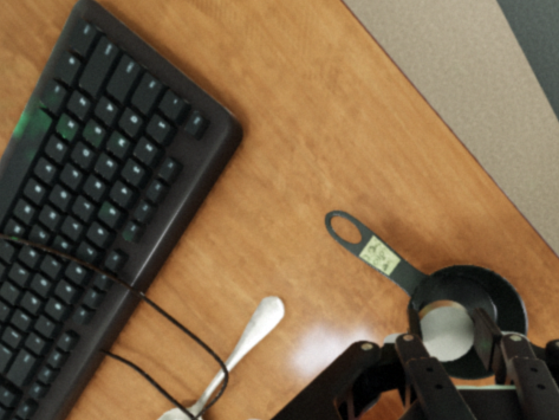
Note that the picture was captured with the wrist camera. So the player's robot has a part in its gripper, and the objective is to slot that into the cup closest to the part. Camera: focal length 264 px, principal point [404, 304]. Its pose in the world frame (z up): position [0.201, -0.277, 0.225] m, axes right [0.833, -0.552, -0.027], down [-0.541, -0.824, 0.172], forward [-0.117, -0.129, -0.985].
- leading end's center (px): [443, 328]
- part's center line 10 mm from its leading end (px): [445, 334]
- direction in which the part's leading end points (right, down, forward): [-0.02, -0.29, 0.96]
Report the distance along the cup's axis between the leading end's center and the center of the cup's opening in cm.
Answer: Can't tell exactly from this far: roughly 0.40 to 2.50 cm. A closer look would help.
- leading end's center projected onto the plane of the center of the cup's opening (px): [440, 321]
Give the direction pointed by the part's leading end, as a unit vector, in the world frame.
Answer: [0.03, 0.12, -0.99]
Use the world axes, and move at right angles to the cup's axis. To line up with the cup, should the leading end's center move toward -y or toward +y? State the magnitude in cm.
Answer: -y, 1.22 cm
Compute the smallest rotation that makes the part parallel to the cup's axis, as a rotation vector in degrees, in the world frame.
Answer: [-7, 2, 0]
